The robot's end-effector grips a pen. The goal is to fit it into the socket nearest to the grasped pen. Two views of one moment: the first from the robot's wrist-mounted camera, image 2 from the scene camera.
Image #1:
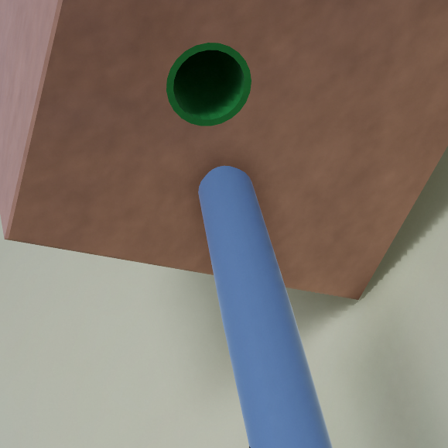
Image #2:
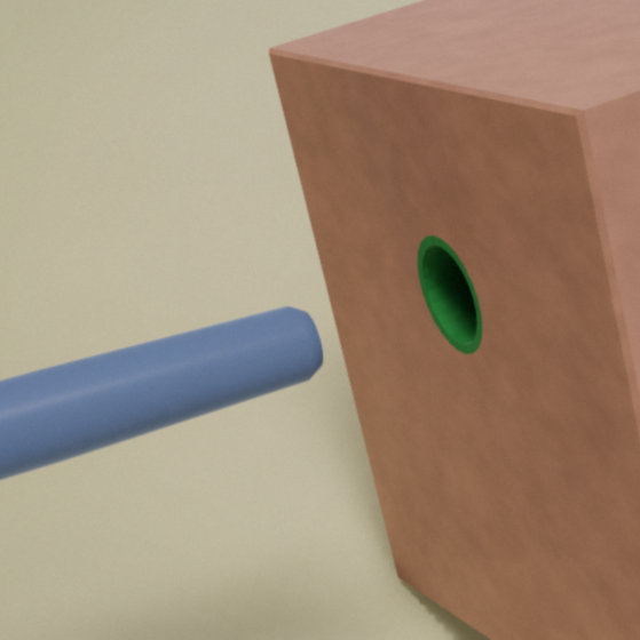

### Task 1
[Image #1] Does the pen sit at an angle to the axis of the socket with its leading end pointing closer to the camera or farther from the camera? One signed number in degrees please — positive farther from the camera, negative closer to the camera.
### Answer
-1
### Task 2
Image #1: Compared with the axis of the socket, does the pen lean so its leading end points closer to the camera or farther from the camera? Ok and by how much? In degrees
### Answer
Closer, 1°
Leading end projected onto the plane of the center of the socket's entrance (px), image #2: [419, 298]
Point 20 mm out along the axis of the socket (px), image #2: [309, 348]
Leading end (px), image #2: [311, 339]
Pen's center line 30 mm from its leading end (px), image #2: [85, 405]
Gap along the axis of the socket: 16 mm
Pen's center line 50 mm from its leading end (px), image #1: [276, 392]
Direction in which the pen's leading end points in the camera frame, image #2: [0.89, -0.27, 0.36]
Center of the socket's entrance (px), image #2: [449, 295]
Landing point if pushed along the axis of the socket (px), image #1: [204, 134]
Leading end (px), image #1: [223, 183]
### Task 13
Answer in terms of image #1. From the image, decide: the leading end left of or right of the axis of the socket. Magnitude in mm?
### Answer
Left, 4 mm
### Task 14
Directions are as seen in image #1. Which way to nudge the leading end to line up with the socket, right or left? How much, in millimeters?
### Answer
Right, 4 mm
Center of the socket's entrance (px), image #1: [209, 85]
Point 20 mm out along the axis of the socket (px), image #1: [235, 147]
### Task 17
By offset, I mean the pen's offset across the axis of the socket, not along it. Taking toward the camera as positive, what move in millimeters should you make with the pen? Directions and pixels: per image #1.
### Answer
9 mm
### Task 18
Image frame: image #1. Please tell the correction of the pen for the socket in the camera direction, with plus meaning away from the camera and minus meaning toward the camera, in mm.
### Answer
-9 mm
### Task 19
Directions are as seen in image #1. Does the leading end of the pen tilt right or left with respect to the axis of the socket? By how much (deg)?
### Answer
Right, 5°
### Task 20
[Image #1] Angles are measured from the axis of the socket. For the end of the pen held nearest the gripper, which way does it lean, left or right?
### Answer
left
